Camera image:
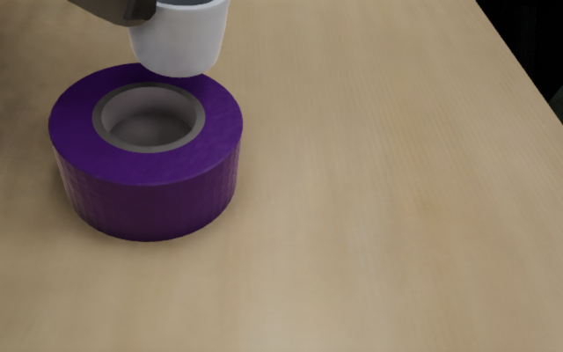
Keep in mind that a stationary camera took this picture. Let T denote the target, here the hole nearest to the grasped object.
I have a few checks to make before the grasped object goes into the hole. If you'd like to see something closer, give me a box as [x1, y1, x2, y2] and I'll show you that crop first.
[20, 0, 300, 280]
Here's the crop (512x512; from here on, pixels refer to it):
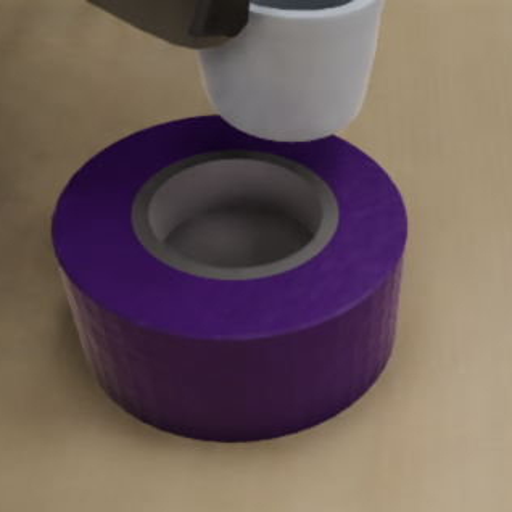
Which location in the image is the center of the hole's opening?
x=237, y=210
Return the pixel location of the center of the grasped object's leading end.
x=286, y=100
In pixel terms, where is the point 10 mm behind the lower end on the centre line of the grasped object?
x=286, y=45
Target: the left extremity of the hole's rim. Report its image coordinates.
x=148, y=211
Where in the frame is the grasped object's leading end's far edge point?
x=282, y=59
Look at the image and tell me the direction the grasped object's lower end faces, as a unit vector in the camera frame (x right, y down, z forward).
[-0.17, 0.67, 0.73]
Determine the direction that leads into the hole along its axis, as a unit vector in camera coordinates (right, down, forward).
[-0.15, 0.68, 0.72]
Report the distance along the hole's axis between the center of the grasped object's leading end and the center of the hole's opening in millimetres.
15.5 mm
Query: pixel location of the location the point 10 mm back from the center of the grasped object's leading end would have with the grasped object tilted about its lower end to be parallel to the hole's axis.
x=284, y=45
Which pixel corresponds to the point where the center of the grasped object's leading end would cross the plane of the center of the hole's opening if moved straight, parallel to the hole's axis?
x=287, y=174
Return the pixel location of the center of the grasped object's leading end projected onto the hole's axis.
x=232, y=133
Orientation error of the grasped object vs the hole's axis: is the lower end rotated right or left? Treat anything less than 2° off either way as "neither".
neither
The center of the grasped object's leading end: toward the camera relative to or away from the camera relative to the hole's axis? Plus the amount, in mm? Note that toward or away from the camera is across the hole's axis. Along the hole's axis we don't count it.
Away, 9.6 mm
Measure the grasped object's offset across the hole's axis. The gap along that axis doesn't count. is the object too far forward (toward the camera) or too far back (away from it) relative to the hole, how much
too far back, 9.6 mm
